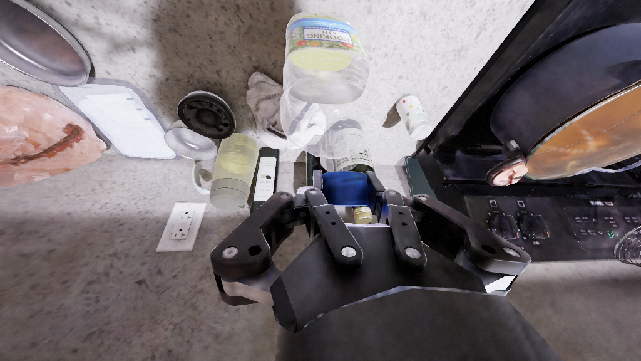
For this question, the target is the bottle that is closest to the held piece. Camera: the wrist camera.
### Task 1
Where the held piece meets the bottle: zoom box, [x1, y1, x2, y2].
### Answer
[290, 140, 390, 240]
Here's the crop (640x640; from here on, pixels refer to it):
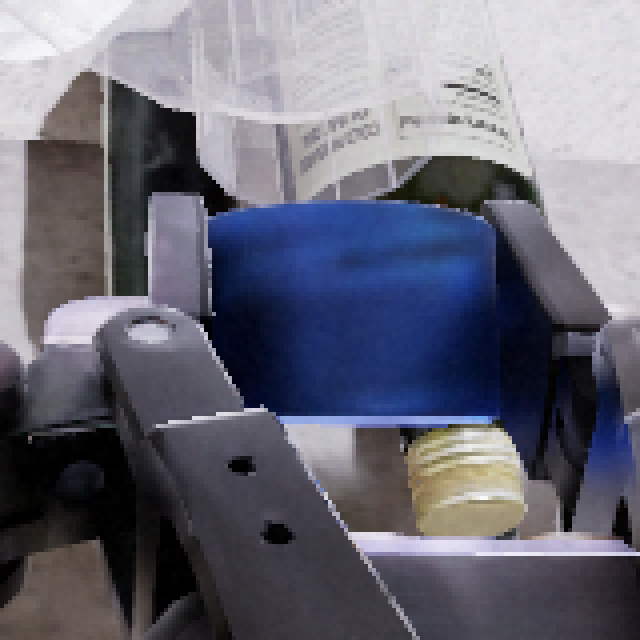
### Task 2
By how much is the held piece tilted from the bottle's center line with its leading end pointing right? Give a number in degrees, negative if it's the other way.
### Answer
8
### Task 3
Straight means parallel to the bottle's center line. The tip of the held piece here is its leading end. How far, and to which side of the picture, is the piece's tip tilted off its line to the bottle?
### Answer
8° to the right
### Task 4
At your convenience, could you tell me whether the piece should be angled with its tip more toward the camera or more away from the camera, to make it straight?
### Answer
Away
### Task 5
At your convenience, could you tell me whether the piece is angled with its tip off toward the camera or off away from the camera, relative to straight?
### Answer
Toward
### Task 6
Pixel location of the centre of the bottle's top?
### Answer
(321, 137)
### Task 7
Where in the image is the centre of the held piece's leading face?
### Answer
(338, 229)
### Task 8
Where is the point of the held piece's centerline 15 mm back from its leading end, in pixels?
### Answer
(339, 338)
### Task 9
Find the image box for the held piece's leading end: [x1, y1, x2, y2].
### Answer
[186, 197, 494, 254]
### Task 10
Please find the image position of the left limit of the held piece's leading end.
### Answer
(187, 232)
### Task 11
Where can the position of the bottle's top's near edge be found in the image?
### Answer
(308, 51)
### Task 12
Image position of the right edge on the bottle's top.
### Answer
(448, 117)
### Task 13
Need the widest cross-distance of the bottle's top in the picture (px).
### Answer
250
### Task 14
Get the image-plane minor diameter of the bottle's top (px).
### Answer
157
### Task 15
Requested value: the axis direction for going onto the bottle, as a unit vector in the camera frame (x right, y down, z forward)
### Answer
[-0.06, -0.83, 0.56]
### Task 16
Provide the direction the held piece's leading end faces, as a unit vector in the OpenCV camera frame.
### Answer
[0.01, -0.99, 0.16]
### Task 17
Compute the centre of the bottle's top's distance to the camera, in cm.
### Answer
17.9 cm
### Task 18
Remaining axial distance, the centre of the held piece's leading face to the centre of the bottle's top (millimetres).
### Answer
16.1 mm
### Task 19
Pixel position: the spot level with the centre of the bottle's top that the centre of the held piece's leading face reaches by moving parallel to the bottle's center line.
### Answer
(324, 140)
